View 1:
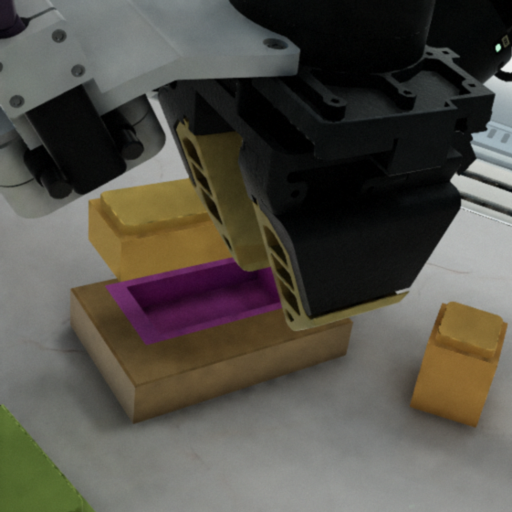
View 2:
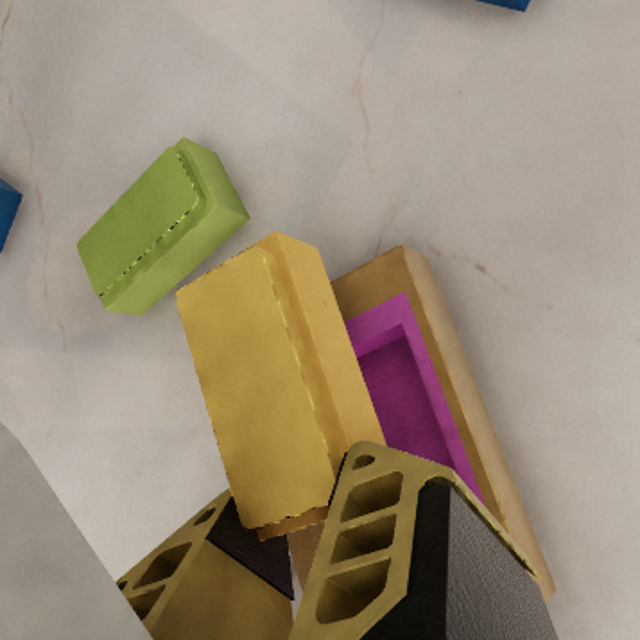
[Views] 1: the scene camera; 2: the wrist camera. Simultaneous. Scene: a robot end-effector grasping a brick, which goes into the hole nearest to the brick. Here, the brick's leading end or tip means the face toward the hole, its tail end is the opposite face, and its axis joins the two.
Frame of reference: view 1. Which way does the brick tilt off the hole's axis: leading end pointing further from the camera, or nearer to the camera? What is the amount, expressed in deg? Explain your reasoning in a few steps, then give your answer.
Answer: If it were straight, the brick would be seen about 55° from end-on
It's seen about 56° from end-on
Its tail end leans 56 - 55 = 1° further from the camera, so its leading end points nearer to the camera
Answer: 1° nearer
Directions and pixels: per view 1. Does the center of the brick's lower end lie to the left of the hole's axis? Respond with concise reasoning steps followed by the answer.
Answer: Leading end at [178, 245], hole at [213, 292]
Gap along the axis ≈ 32.0 mm
Pushed straight in, it lands at [174, 304]
Its miss has a component of 38.4 px to the left
Scale that way ≈ 2.33 px/mm
Offset = 38.4 / 2.33 = 16.5 mm
Answer: yes
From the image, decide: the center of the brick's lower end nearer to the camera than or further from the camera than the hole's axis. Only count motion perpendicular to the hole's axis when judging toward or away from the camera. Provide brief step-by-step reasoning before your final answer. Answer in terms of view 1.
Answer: View 1: leading end at [178, 245], hole at [213, 292]
View 2: leading end at [305, 390], hole at [388, 455]
Let g be the gap along the axis, d the offset away from view 1's camera, and s the offset to the right in view 1
s ≈ -16.5 mm
In view 1 it looks 18.5 mm out along the axis: 0.79 g + 0.62 d + 0.01 s = 18.5
In view 2 it looks 17.7 mm out along the axis: 0.42 g - 0.86 d + 0.28 s = 17.7
Solving: g = 31.8 mm, d = -10.4 mm
Answer: nearer
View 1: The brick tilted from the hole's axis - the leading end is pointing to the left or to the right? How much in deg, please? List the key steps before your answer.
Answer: Leading end at [178, 245]
20 mm back along its center line: [181, 204]
If it were straight, that would be at [182, 205]
The difference has a component of 0.3 px to the left
At about 2.56 px/mm, that's 0.3 / 2.56 = 0.1 mm
Its tail end leans asin(0.1 / 20) = 0° that way
Answer: 0°
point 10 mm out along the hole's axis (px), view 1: [215, 274]
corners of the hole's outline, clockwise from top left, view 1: [126, 286], [260, 256], [297, 297], [160, 334]
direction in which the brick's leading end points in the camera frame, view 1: [-0.23, 0.81, 0.53]
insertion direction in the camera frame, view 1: [-0.24, 0.80, 0.55]
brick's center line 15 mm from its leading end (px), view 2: [272, 388]
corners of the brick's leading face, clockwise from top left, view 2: [222, 302], [317, 247], [404, 494], [292, 531]
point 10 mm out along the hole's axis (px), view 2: [372, 457]
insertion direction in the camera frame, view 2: [0.54, 0.03, 0.84]
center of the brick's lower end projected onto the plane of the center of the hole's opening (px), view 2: [362, 392]
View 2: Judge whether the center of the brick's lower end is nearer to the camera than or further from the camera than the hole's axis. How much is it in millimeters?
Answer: 6.9 mm further
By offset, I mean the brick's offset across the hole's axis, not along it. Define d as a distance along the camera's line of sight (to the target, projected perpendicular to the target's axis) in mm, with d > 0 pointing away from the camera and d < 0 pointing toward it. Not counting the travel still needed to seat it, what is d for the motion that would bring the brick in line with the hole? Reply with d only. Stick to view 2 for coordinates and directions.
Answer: -6.9
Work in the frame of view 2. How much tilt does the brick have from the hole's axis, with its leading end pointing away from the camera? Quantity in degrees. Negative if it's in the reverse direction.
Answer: 1
